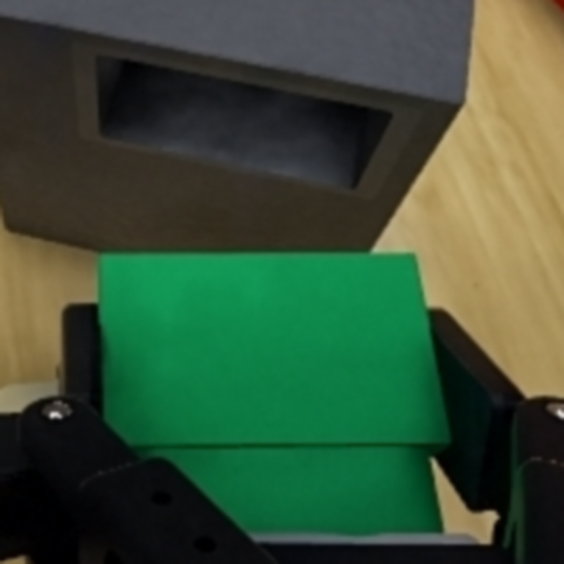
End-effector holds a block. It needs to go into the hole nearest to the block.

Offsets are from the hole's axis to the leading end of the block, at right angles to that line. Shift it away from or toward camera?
Toward

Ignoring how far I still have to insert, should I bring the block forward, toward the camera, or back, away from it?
I should bring it forward.

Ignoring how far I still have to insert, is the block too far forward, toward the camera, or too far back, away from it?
It's too far back.

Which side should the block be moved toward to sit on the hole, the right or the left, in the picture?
left

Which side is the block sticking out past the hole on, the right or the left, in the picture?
right

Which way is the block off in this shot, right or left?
It's off to the right.

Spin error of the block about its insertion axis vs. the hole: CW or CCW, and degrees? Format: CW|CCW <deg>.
CW 2

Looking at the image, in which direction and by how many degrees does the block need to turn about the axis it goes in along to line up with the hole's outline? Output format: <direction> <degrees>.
counterclockwise 2

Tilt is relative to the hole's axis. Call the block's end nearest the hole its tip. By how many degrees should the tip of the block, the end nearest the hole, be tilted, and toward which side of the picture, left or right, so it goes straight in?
15° to the right

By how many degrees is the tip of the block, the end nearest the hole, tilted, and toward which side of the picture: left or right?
15° to the left

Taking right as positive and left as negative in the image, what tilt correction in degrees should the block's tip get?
15°
